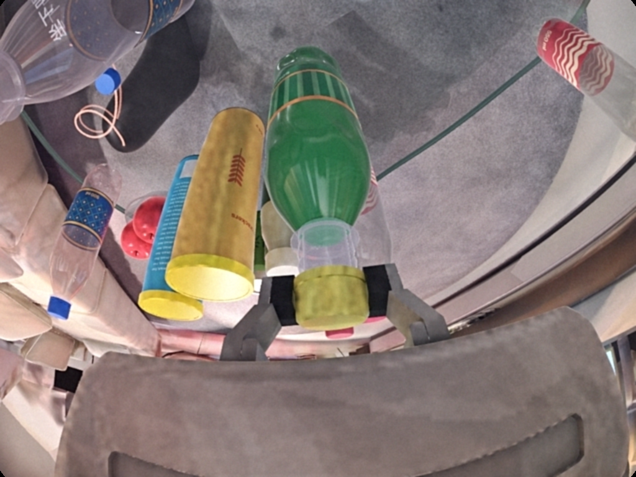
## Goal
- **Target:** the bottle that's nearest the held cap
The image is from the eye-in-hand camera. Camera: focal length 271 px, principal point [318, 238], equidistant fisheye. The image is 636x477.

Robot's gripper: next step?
It's lined up and straight, so push it straight on.
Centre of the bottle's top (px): [328, 275]
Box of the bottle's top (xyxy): [300, 262, 356, 286]
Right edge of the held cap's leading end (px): [364, 276]
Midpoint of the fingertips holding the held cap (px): [329, 277]
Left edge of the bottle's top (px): [300, 278]
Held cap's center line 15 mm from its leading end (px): [332, 313]
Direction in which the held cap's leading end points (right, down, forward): [-0.07, -0.85, 0.52]
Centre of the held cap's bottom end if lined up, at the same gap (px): [329, 281]
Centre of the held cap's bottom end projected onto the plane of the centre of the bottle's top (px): [328, 274]
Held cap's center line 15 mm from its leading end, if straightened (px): [332, 313]
